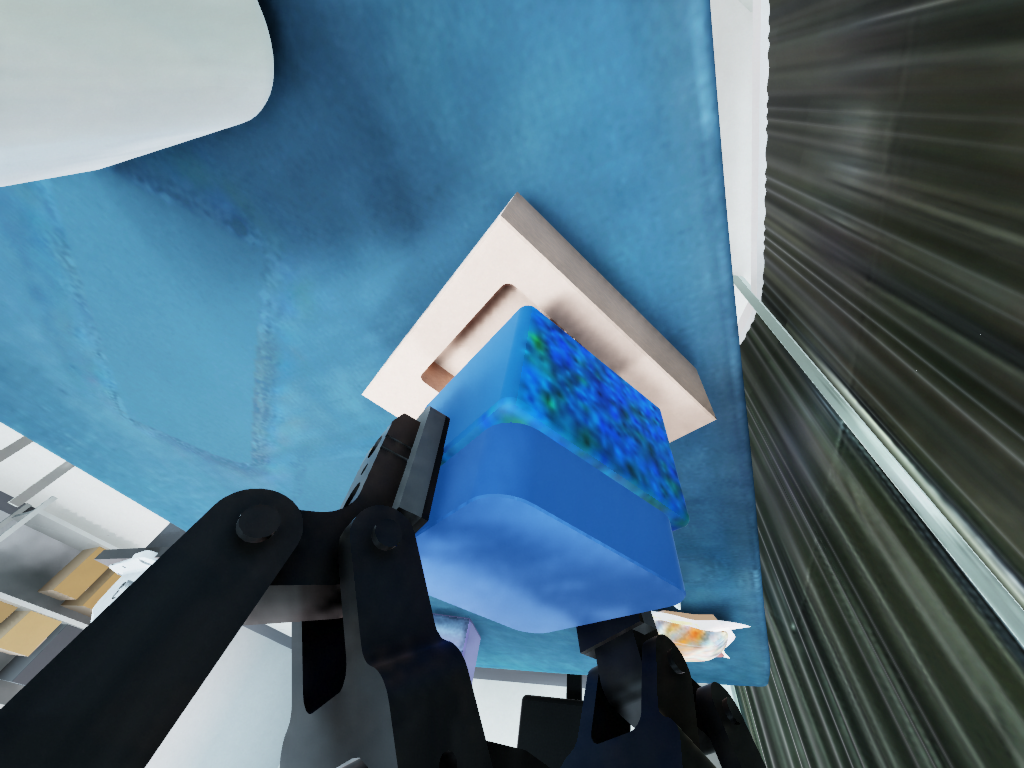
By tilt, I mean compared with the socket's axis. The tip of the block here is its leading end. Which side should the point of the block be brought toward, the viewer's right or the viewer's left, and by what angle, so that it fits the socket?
The viewer's right, 2°
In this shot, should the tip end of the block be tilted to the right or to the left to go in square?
It should be tilted to the right.
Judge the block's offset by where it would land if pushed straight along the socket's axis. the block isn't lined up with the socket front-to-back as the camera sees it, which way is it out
forward, toward the camera
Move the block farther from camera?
Yes
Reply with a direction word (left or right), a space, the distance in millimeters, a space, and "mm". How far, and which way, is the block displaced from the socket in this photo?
right 10 mm
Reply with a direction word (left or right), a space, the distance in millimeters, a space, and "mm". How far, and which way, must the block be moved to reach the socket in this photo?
left 10 mm
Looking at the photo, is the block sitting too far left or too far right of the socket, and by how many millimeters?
Too far right, 10 mm
